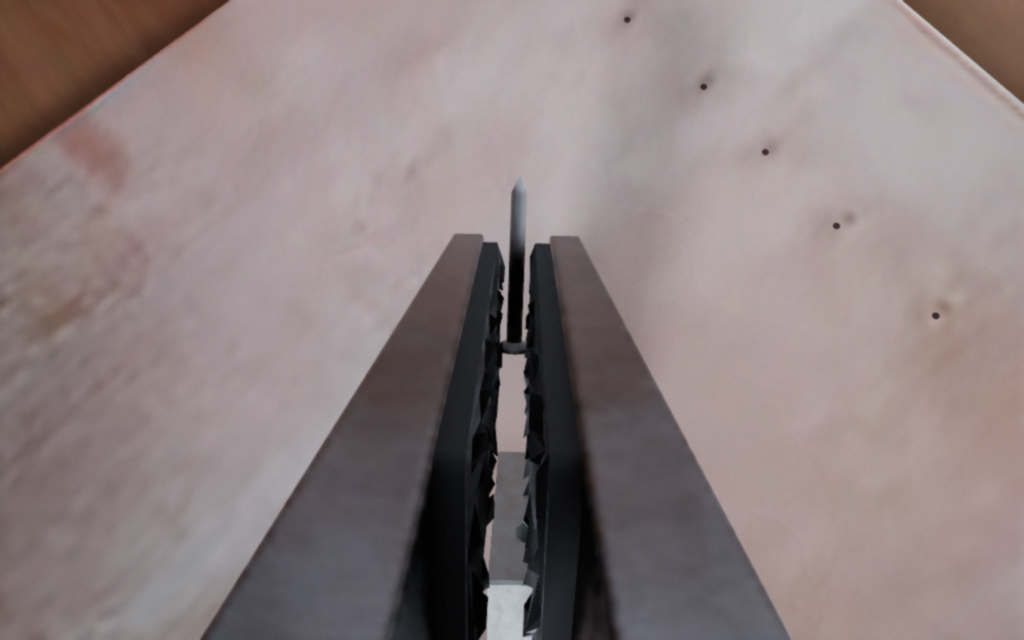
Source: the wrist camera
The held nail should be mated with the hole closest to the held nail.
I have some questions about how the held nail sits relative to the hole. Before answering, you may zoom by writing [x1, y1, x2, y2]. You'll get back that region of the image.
[150, 50, 740, 640]
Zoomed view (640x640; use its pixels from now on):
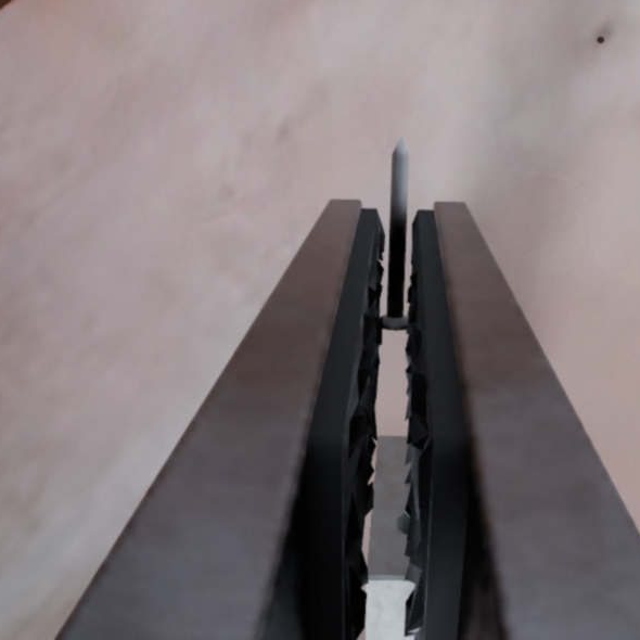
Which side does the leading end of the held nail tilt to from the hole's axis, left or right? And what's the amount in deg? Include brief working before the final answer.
Leading end at (394, 325)
20 mm back along its center line: (400, 167)
If it were straight, that would be at (397, 167)
The difference has a component of 2.6 px right
At about 8.21 px/mm, that's 2.6 / 8.21 = 0.3 mm
Its tail end leans asin(0.3 / 20) = 1° that way, so its leading end points left
Answer: 1 deg left
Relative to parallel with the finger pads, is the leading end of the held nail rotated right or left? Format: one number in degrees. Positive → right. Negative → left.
-1
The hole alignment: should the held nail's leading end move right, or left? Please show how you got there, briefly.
Leading end at (394, 325), hole at (418, 523)
Gap along the axis ≈ 32.2 mm
Pushed straight in, it lands at (390, 547)
Its miss has a component of 27.5 px left
Scale that way ≈ 6.96 px/mm
Offset = 27.5 / 6.96 = 4.0 mm
Answer: right
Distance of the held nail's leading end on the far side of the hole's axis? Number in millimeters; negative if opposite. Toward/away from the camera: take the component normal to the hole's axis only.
-6.2
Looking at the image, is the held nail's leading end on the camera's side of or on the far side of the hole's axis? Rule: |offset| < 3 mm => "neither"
camera's side
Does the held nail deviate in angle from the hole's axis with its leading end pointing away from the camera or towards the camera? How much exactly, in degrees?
0 deg
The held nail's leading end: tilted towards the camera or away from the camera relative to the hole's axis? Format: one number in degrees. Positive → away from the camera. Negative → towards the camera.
0
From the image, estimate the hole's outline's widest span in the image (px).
46
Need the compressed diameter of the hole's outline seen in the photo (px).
25
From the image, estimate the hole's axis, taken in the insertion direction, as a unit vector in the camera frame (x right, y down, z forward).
[-0.02, 0.97, 0.23]
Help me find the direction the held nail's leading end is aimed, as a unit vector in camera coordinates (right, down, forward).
[-0.03, 0.97, 0.23]
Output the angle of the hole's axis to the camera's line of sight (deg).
58
